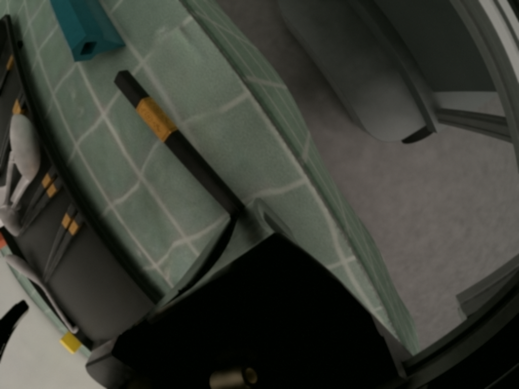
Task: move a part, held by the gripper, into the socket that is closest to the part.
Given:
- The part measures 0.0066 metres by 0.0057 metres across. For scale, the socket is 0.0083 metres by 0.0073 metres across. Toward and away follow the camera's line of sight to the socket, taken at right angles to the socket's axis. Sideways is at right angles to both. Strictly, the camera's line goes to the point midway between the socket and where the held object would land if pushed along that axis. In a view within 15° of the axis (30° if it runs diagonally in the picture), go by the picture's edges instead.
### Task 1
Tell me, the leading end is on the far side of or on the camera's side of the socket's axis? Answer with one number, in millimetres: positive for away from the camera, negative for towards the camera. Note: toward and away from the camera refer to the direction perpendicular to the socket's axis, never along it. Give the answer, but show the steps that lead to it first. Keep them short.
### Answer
Leading end at (120, 75), socket at (88, 48)
Gap along the axis ≈ 29.1 mm
Pushed straight in, it lands at (95, 33)
Its miss has a component of 8.4 px towards the camera
Scale that way ≈ 1.27 px/mm
Offset = 8.4 / 1.27 = 6.6 mm
=> -6.6
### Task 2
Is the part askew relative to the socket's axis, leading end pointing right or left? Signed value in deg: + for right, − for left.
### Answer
-6
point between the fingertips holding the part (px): (260, 229)
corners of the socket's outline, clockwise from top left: (85, 42), (97, 41), (91, 54), (79, 55)
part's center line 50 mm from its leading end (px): (194, 162)
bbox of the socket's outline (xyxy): [79, 41, 97, 55]
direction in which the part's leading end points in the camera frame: [-0.65, -0.74, -0.18]
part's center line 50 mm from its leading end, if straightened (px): (183, 172)
